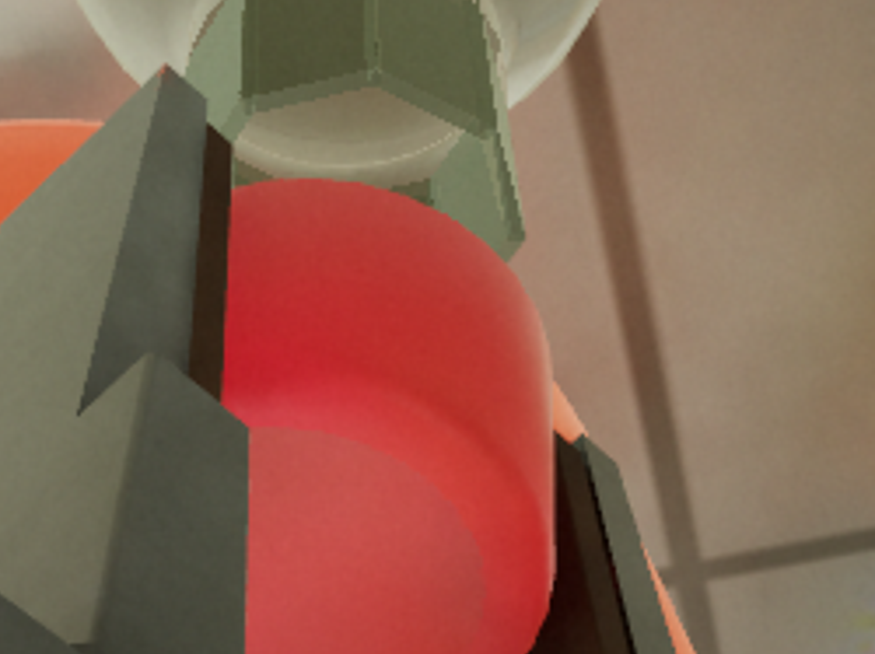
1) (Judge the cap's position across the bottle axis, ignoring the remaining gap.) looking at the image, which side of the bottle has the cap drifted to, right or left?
left
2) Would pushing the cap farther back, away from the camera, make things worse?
Yes
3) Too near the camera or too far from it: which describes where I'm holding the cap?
Too far from it.
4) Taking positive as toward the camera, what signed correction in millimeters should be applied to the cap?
+2 mm
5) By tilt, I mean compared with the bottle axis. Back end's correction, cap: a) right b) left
a
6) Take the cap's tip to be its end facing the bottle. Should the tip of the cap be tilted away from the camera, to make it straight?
No
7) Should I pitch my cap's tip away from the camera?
No.
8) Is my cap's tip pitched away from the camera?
Yes.
